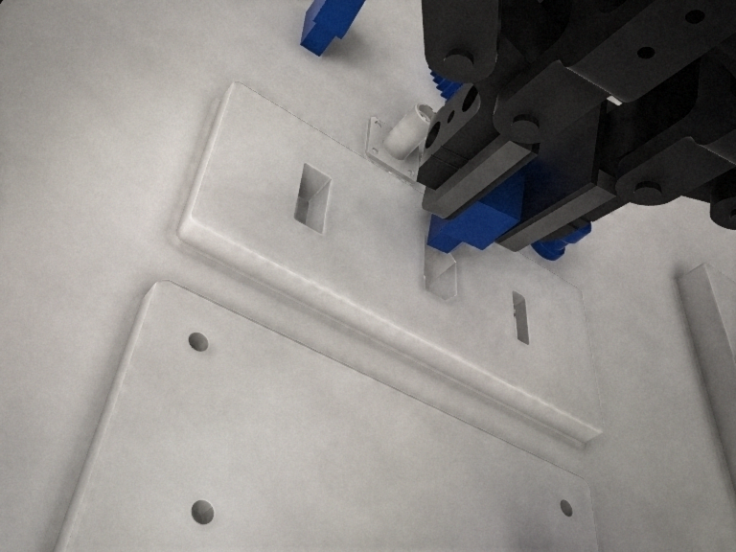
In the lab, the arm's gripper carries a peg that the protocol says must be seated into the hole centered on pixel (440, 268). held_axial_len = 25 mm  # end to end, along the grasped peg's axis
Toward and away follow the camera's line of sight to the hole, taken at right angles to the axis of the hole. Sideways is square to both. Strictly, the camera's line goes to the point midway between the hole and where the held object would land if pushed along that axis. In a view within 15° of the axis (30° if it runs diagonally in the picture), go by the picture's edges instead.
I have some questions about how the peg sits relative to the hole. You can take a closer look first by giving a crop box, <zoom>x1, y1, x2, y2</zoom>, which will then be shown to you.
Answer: <zoom>310, 120, 540, 350</zoom>
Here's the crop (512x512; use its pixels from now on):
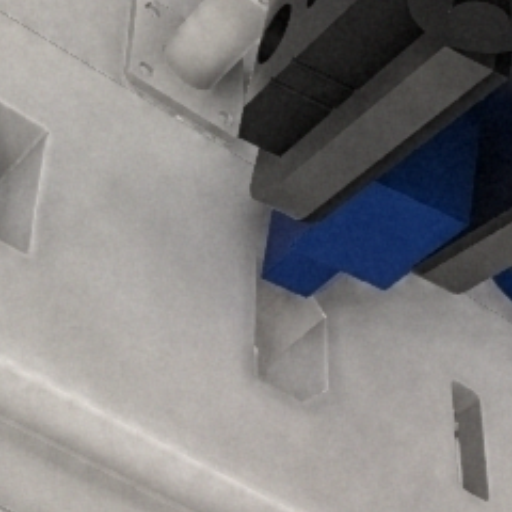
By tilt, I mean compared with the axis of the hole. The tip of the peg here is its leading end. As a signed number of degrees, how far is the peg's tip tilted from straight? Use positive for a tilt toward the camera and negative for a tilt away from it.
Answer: -15.6°
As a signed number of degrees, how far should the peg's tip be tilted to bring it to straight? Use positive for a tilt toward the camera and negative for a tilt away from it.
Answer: +15.6°
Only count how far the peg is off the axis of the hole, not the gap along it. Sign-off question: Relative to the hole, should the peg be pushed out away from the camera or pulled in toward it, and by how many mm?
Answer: In toward the camera, 9.0 mm
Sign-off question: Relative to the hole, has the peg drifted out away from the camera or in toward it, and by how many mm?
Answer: Out away from the camera, 9.0 mm
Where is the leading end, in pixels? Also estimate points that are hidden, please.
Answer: (301, 231)
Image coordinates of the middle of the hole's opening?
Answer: (292, 332)
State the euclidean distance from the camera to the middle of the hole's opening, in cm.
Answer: 19.5 cm
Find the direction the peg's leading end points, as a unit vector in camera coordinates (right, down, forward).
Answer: [-0.44, 0.39, 0.81]
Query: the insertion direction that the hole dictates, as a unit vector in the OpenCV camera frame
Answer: [-0.58, 0.53, 0.62]
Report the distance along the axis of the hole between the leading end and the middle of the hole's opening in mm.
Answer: 3.9 mm
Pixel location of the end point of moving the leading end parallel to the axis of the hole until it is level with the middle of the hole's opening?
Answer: (279, 250)
